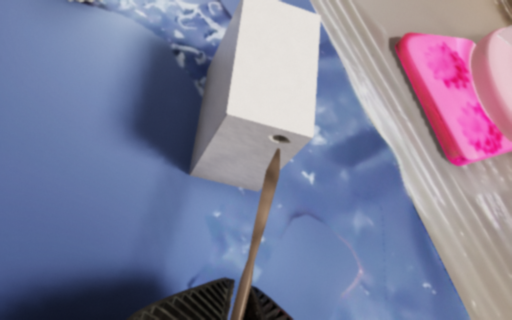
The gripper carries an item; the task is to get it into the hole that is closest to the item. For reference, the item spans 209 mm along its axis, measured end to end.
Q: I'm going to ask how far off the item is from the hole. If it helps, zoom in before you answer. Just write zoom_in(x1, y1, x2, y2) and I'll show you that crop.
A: zoom_in(230, 110, 330, 210)
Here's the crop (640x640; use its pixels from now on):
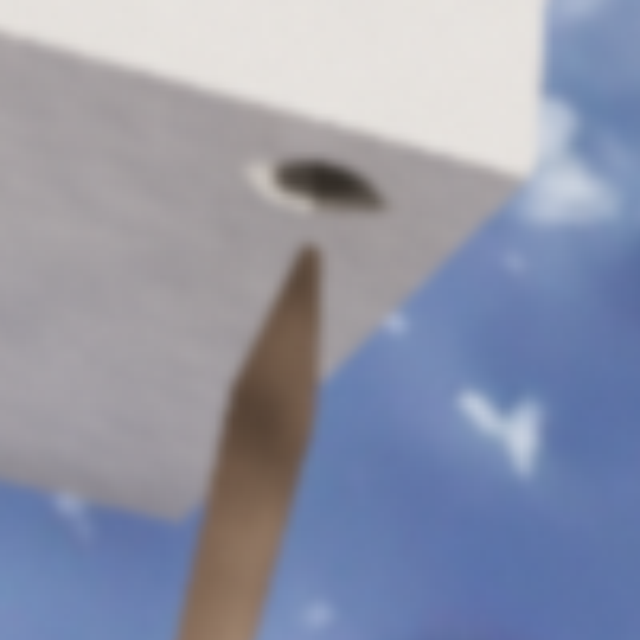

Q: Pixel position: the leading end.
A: [312, 249]

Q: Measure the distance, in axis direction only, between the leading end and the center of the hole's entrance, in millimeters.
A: 2.5 mm

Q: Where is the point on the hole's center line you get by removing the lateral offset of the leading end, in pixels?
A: [313, 225]

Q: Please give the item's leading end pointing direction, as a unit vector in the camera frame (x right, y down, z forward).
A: [0.23, -0.86, 0.46]

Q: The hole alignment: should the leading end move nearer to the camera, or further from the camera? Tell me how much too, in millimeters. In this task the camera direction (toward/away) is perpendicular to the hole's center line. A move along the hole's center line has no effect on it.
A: Nearer, 2.8 mm

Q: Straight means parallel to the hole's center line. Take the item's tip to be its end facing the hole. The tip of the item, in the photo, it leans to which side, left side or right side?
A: right

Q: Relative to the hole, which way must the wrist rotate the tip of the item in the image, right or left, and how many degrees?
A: Left, 7 degrees

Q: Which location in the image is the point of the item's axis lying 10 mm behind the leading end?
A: [275, 400]

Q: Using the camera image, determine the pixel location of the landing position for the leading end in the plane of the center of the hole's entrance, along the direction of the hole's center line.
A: [315, 211]

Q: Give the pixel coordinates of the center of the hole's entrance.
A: [316, 188]

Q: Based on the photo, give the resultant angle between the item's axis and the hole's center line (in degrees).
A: 7°
